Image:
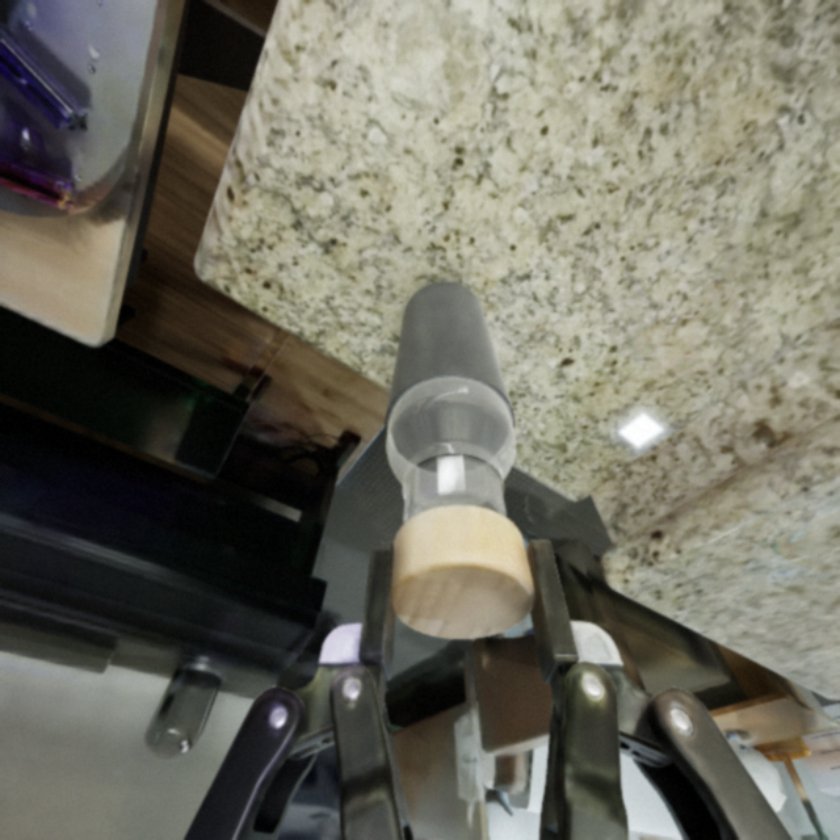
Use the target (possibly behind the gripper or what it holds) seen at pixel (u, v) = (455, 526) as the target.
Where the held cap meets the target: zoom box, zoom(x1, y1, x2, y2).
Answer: zoom(340, 450, 580, 690)
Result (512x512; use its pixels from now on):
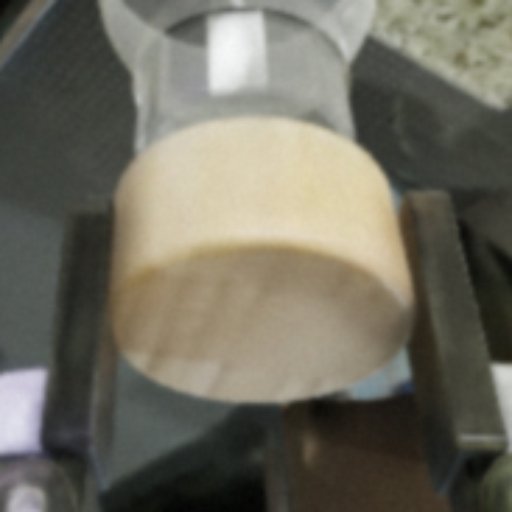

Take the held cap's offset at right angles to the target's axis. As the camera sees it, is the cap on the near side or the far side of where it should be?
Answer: the near side

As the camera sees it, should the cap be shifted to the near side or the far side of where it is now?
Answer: the far side

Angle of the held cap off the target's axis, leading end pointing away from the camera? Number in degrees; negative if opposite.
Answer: +1

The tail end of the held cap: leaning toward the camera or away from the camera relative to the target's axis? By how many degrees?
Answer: Toward, 1 deg
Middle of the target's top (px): (245, 161)
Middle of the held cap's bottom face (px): (250, 207)
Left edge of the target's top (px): (135, 165)
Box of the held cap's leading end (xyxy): [115, 113, 389, 284]
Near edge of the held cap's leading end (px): (245, 113)
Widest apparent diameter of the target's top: 220 px
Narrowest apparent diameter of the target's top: 140 px

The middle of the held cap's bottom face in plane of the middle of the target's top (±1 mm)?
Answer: No
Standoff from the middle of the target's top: 12.1 mm
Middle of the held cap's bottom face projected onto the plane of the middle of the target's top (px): (247, 153)
